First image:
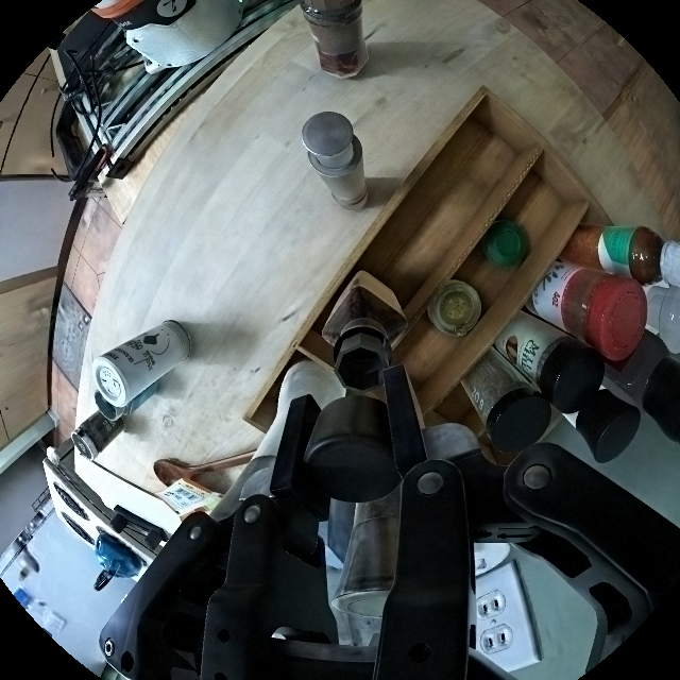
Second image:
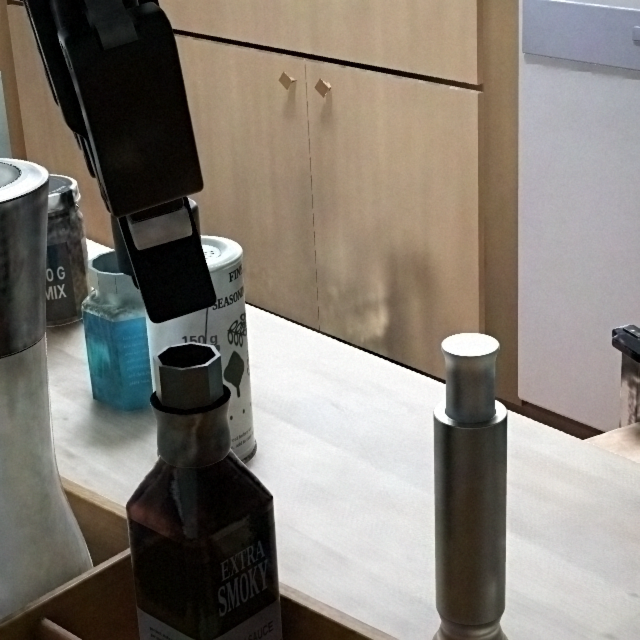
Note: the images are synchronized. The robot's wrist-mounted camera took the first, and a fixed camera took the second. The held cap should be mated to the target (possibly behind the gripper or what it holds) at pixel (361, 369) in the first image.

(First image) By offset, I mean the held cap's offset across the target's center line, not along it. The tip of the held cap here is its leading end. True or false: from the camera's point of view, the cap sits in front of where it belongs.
False
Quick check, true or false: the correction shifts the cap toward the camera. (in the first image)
True
